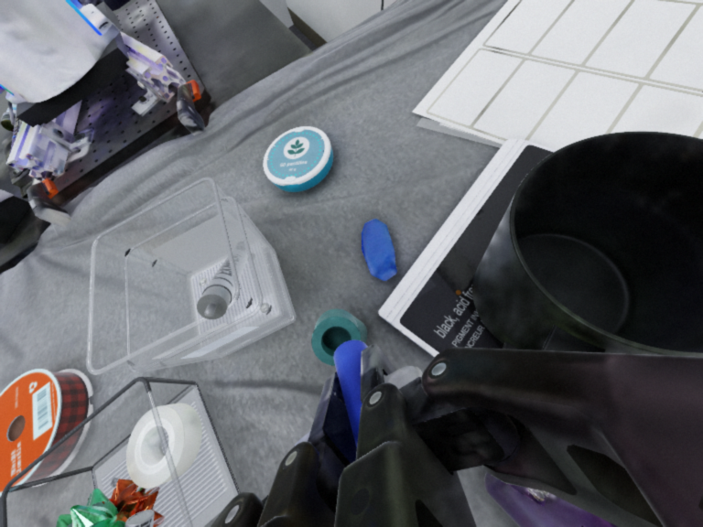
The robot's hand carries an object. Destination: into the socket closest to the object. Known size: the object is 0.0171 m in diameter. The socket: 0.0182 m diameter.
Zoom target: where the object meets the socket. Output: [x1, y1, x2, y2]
[300, 270, 410, 380]
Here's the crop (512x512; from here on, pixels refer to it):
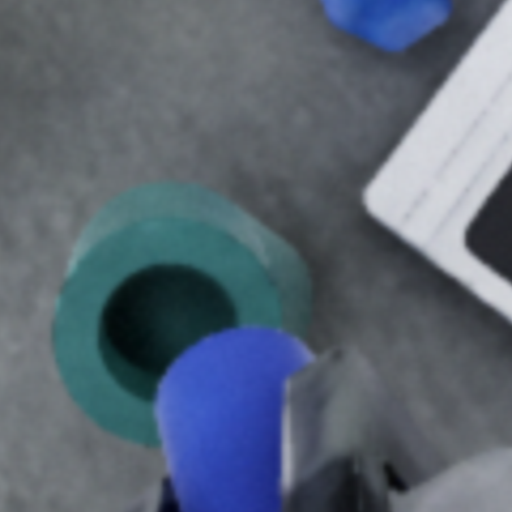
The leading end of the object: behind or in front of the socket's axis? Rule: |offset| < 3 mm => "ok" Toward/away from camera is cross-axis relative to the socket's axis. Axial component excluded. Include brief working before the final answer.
Leading end at (238, 394), socket at (168, 333)
Gap along the axis ≈ 34.3 mm
Pushed straight in, it lands at (224, 300)
Its miss has a component of 28.9 px toward the viewer
Scale that way ≈ 7.75 px/mm
Offset = 28.9 / 7.75 = 3.7 mm
So: in front
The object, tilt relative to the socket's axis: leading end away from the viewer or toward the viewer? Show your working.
Leading end at (238, 394)
10 mm back along its center line: (262, 467)
If it were straight, that would be at (244, 432)
The difference has a component of 40.6 px away from the viewer
At about 10.65 px/mm, that's 40.6 / 10.65 = 3.8 mm
Its rear end leans asin(3.8 / 10) = 22° that way, so its leading end points toward the viewer
So: toward
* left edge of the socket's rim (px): (97, 340)
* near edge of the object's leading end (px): (239, 325)
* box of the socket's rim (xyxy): [97, 263, 239, 404]
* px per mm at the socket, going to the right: 7.8
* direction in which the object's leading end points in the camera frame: [-0.22, -0.38, 0.90]
